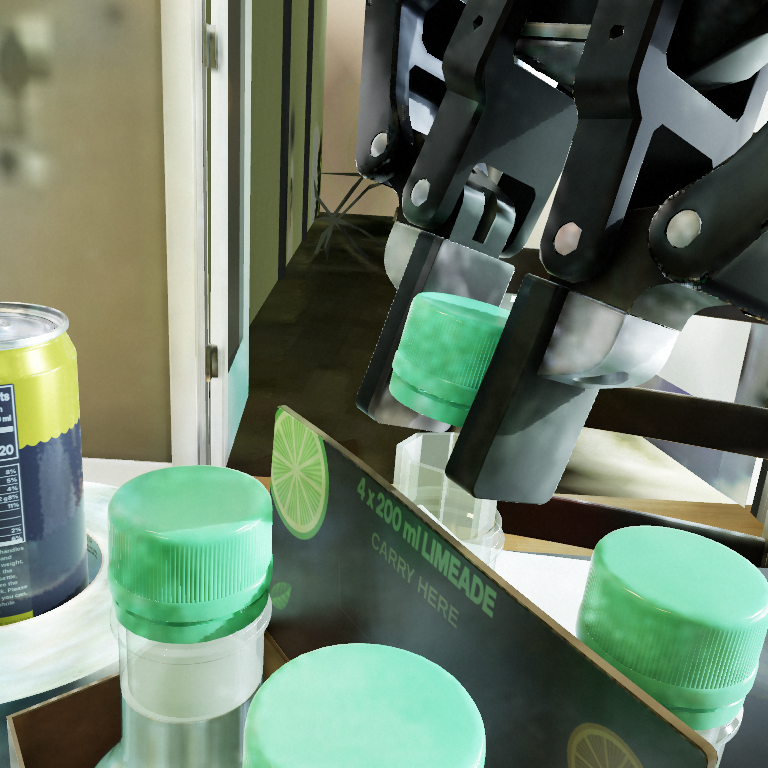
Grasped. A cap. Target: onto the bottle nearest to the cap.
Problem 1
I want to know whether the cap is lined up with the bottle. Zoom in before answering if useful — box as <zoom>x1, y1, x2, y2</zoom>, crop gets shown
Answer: <zoom>330, 230, 590, 490</zoom>
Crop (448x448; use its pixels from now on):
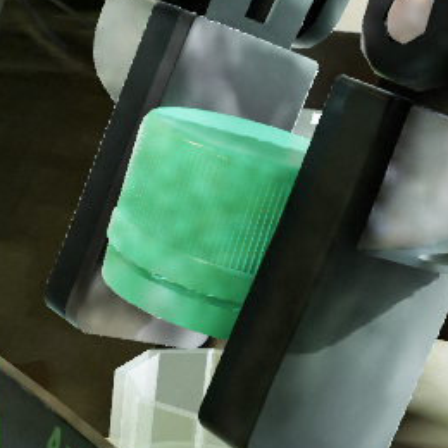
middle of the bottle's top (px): [205, 381]
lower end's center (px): [212, 301]
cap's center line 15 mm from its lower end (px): [252, 171]
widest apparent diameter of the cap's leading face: 232 px
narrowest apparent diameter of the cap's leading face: 64 px
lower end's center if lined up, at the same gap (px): [215, 289]
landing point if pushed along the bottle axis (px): [201, 396]
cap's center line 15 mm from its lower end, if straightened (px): [227, 168]

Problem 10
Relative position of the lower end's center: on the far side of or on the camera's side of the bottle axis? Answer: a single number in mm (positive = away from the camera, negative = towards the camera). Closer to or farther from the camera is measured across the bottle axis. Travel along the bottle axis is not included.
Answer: -4

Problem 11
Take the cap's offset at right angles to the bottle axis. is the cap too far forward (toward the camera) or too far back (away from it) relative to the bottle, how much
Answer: too far forward, 4 mm

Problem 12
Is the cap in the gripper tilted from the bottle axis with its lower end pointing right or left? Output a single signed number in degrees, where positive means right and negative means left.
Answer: -10.1

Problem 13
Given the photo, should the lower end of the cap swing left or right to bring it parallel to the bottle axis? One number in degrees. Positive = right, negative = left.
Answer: +10.1

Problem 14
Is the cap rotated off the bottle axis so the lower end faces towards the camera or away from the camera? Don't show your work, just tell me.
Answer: towards

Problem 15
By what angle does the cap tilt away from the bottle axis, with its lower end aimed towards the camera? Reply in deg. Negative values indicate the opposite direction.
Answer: +4.0
